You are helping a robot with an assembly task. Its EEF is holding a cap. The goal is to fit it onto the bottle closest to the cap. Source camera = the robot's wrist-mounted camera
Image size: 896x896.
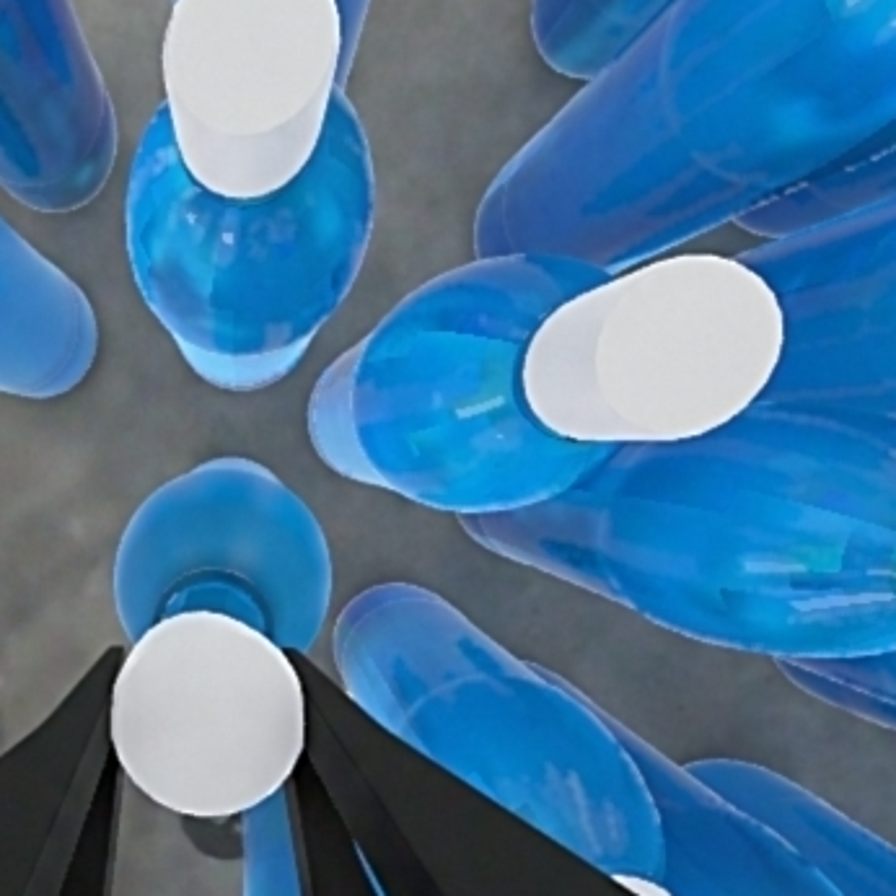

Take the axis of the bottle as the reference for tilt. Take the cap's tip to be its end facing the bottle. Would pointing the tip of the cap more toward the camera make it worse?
No
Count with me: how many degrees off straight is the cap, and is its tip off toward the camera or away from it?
14 degrees, away from the camera.
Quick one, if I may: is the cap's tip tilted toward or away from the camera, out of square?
Away
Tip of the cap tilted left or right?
Left
